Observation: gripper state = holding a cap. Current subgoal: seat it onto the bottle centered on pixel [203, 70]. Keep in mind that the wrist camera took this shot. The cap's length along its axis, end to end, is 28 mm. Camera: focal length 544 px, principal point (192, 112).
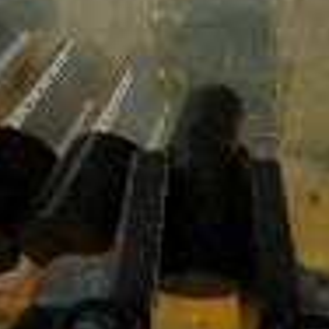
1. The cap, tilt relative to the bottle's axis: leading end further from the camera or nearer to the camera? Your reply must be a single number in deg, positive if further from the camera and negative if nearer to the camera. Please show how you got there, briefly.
If it were straight, the cap would be seen about 46° from end-on
It's seen about 61° from end-on
Its back end leans 61 - 46 = 15° further from the camera, so its leading end points nearer to the camera
Answer: -15
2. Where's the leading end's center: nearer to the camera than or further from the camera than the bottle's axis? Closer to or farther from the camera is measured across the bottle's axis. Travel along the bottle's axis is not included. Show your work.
Leading end at (203, 165), bottle at (203, 70)
Gap along the axis ≈ 28.4 mm
Pushed straight on, it lands at (225, 93)
Its miss has a component of 14.0 px further from the camera
Scale that way ≈ 3.04 px/mm
Offset = 14.0 / 3.04 = 4.6 mm
Answer: further
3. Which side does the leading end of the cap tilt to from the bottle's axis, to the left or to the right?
left
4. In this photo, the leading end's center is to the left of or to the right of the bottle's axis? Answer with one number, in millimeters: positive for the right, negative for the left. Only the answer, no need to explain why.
+7.6
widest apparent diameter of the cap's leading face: 84 px
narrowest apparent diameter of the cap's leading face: 41 px
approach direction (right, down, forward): [0.23, -0.61, 0.76]
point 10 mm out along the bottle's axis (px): (194, 92)
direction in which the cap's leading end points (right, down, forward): [0.05, -0.82, 0.57]
